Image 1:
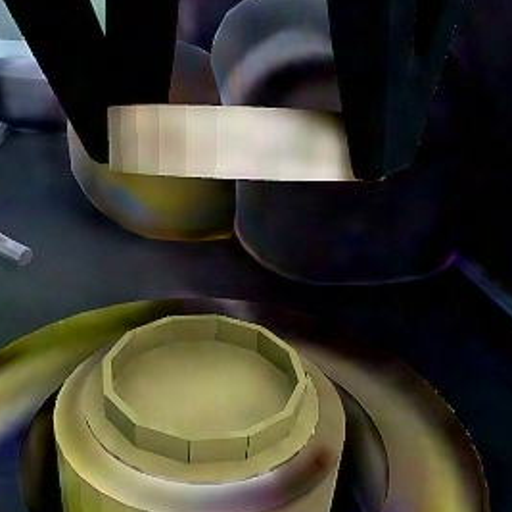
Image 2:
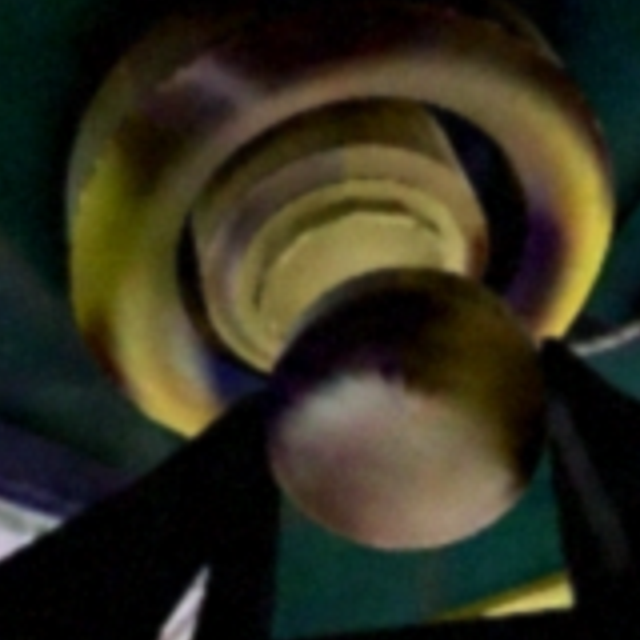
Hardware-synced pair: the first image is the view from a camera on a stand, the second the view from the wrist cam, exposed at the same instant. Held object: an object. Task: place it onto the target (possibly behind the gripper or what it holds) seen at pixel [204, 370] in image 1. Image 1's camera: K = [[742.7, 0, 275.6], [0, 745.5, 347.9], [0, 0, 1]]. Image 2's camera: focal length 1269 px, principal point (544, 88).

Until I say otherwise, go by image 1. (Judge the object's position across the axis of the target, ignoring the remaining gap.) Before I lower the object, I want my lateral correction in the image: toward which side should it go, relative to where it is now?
The left.
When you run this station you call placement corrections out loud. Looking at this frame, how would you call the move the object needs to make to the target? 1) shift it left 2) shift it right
1
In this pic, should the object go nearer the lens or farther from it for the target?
Nearer
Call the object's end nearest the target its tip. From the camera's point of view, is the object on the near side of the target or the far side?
The far side.
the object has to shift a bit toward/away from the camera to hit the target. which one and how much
toward, 5.2 mm
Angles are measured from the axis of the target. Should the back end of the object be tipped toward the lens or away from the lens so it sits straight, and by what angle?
Toward the lens, 21°
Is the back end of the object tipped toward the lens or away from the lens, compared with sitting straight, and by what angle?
Away from the lens, 21°
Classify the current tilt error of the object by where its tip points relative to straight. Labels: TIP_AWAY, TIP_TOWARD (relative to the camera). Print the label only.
TIP_TOWARD
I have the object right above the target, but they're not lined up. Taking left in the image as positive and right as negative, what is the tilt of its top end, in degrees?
3°
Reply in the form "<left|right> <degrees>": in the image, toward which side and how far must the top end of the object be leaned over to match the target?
right 3
